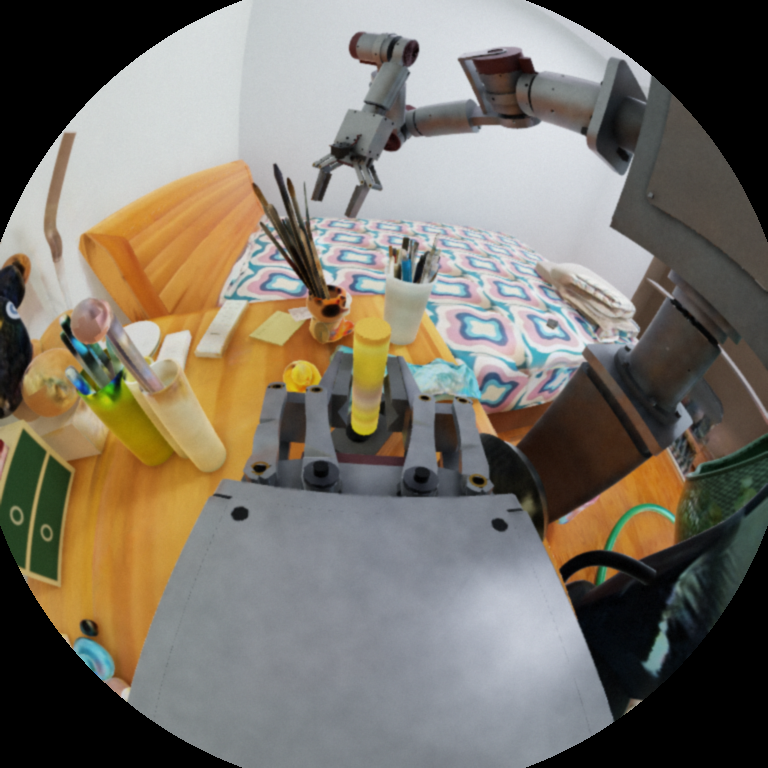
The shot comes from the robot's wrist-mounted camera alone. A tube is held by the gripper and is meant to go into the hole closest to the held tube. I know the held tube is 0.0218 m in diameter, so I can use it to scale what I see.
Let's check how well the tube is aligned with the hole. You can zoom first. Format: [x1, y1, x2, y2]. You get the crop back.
[310, 330, 430, 450]
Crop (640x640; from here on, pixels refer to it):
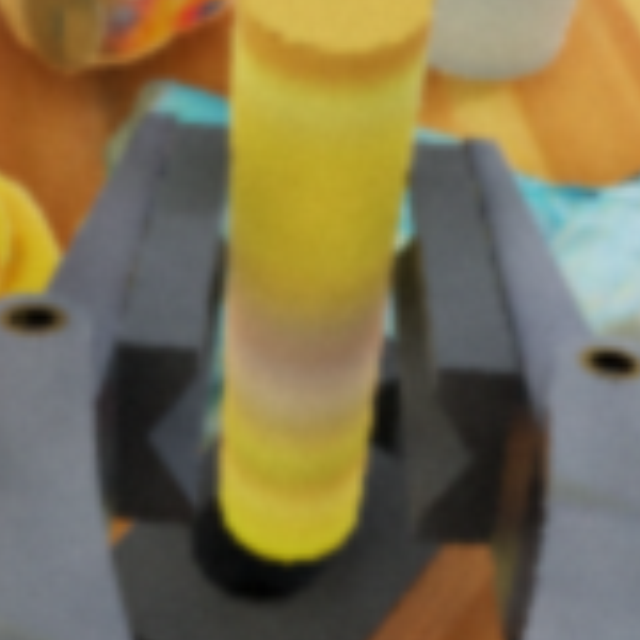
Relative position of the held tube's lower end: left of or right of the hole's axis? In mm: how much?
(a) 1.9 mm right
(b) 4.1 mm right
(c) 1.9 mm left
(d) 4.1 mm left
b
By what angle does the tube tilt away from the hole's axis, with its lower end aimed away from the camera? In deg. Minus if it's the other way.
1
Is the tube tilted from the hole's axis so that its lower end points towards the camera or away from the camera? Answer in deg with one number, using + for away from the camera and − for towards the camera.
1
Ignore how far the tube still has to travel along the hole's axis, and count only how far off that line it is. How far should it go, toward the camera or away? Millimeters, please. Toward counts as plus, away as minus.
+2.9 mm
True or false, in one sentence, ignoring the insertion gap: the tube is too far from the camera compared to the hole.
True, it is too far from the camera.
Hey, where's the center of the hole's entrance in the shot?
[259, 541]
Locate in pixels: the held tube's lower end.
[289, 503]
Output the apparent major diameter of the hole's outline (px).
138
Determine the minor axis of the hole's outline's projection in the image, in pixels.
114
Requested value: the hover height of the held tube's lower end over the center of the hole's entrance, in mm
7.9
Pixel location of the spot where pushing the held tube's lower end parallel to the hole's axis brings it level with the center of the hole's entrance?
[286, 530]
